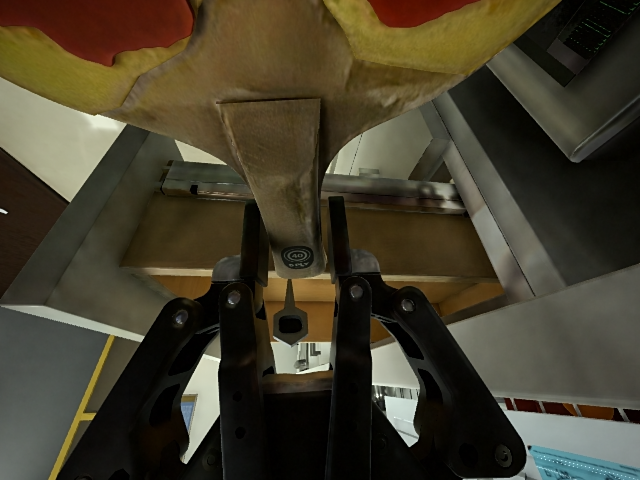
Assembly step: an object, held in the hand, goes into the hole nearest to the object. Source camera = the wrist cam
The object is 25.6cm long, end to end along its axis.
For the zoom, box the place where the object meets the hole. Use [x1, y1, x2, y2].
[120, 80, 430, 390]
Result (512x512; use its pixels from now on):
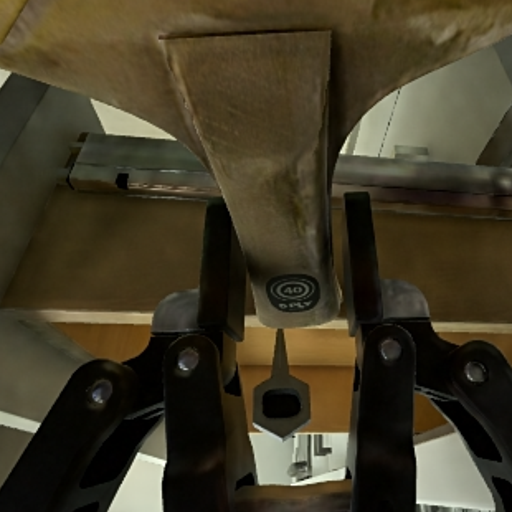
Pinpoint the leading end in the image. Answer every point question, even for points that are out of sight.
(299, 300)
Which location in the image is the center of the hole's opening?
(281, 403)
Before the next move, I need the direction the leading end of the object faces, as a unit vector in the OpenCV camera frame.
[-0.01, 0.52, 0.86]
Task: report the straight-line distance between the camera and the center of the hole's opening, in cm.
34.7 cm
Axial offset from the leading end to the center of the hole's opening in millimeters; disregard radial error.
Unclear from nearly end-on: roughly 183 to 219 mm. A look from the side would help.
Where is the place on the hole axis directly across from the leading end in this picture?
(280, 297)
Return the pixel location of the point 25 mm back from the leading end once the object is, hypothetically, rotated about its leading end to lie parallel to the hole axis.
(302, 268)
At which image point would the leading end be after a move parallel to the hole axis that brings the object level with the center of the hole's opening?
(290, 404)
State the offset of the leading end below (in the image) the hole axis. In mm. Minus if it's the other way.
1
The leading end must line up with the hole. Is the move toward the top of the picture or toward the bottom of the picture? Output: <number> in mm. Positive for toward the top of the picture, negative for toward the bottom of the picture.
1
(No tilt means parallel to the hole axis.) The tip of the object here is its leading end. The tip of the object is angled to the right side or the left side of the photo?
It is angled to the right side.
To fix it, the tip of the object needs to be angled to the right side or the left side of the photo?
It needs to be angled to the left side.
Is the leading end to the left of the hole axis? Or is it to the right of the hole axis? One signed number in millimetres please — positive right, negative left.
8
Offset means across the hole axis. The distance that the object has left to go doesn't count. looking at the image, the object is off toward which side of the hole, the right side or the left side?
the right side
